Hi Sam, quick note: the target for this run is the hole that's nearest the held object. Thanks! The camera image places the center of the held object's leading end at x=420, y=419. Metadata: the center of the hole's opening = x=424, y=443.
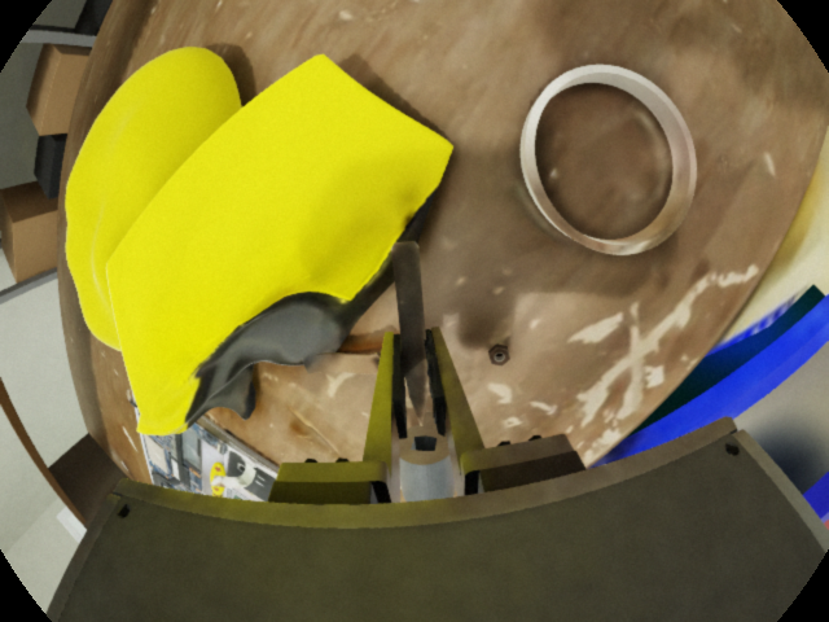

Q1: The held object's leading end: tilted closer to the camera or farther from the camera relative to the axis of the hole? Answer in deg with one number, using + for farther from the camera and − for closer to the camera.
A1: 16
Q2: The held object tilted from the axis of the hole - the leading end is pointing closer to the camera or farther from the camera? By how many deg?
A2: 16° farther
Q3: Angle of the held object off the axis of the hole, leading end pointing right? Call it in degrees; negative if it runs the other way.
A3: 0
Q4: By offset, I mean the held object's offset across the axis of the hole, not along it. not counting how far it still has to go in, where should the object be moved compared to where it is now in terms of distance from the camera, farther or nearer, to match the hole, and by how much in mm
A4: nearer, 1.8 mm
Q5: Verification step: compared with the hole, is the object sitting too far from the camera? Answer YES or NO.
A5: YES
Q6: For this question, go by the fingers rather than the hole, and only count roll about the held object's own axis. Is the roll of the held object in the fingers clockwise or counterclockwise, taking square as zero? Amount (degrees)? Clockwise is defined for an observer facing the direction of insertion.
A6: Can't tell exactly from this view: somewhere between 5° clockwise and 24° counterclockwise. I'd look again from closer, or from another side.
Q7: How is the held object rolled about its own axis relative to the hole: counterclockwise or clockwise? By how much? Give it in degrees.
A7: Can't tell exactly from this view: somewhere between 2° counterclockwise and 31° counterclockwise. A closer look or another angle would help.
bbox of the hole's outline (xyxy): [411, 435, 437, 451]
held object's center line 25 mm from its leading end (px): x=418, y=392
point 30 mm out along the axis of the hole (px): x=420, y=403
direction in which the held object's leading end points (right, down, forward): [0.07, 0.80, 0.60]
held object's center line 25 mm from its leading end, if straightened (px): x=417, y=383
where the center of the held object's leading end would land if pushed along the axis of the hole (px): x=423, y=441
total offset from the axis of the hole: 1.9 mm
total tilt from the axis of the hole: 16°
